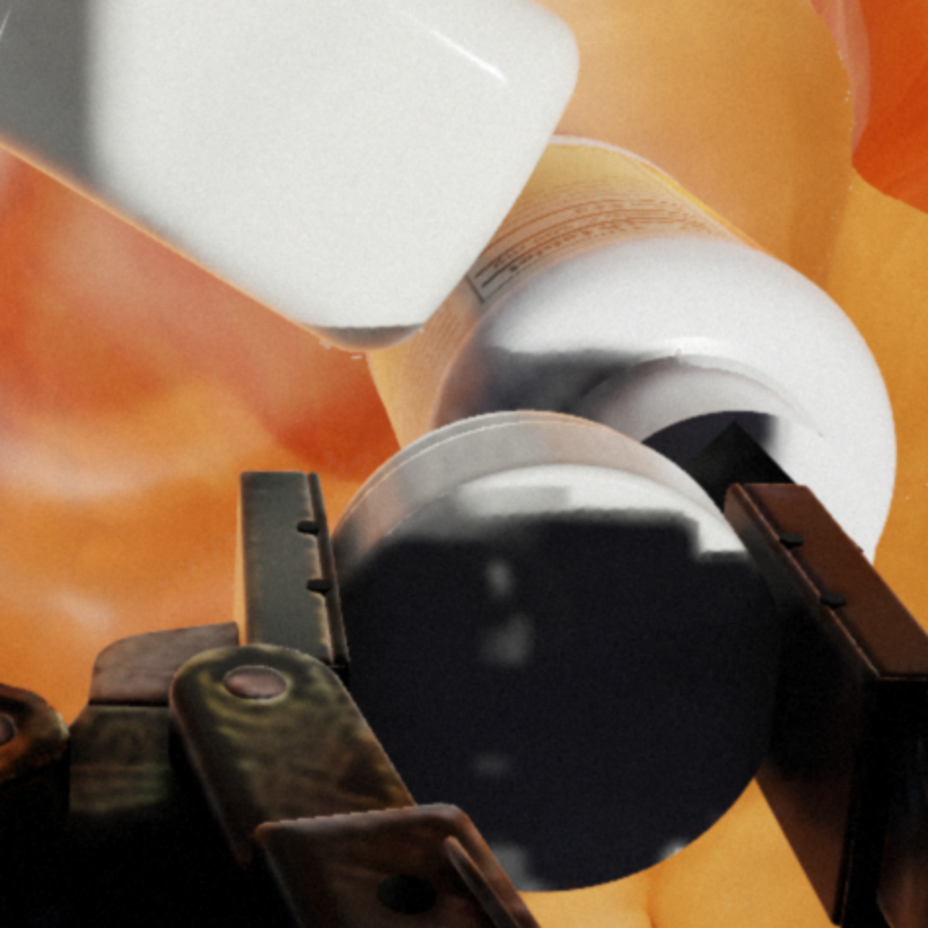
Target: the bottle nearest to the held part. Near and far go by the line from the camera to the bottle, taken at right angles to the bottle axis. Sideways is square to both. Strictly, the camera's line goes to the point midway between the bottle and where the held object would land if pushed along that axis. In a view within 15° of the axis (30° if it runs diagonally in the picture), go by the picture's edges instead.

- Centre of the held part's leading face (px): [516, 597]
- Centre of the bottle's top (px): [725, 553]
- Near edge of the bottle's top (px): [652, 432]
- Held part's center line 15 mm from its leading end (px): [547, 677]
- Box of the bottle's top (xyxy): [573, 408, 874, 692]
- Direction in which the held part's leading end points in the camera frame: [-0.01, -0.26, 0.97]
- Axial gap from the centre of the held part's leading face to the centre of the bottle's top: 23 mm
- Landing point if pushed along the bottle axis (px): [471, 500]
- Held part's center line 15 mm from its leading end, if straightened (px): [551, 675]
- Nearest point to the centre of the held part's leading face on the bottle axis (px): [802, 656]

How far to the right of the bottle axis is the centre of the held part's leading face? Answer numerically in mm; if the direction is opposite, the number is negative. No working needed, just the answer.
-20

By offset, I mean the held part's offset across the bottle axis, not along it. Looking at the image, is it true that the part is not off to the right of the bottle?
Yes

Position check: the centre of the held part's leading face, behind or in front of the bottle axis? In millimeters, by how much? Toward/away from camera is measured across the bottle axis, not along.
In front, 20 mm

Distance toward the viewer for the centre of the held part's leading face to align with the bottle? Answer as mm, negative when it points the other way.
-20

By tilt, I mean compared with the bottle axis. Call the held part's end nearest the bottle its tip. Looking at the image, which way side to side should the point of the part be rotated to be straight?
Left

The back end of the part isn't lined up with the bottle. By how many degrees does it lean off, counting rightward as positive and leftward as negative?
-2°
